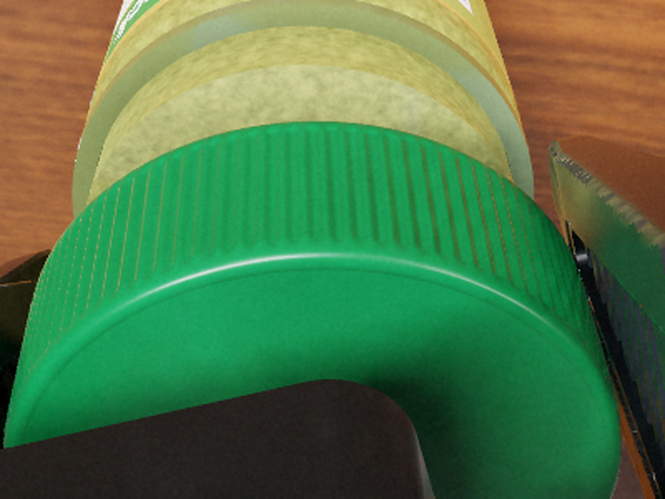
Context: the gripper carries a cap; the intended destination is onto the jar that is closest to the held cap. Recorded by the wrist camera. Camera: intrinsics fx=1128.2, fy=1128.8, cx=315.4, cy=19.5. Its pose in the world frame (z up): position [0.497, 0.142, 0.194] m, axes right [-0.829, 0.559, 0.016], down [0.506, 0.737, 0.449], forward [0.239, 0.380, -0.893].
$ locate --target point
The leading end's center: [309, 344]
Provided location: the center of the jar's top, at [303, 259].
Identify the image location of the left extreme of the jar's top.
[79, 263]
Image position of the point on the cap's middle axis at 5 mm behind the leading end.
[310, 376]
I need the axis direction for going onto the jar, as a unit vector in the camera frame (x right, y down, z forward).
[-0.02, -0.45, 0.89]
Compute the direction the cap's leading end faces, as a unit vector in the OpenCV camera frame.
[-0.03, -0.50, 0.86]
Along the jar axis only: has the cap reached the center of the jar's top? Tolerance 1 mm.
no
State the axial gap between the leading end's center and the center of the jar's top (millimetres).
15.9 mm
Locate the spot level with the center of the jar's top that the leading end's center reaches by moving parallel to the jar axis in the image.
[308, 259]
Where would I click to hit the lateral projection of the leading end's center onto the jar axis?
[304, 344]
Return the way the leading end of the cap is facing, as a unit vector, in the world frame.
[-0.02, -0.06, -1.00]
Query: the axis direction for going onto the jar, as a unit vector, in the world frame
[0.00, 0.00, -1.00]
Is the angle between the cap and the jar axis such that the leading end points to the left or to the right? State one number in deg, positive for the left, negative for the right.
1
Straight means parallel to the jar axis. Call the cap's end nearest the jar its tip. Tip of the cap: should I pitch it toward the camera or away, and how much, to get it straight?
Away, 4°
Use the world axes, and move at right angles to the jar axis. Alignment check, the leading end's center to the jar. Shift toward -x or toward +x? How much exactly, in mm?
+x, 0.6 mm
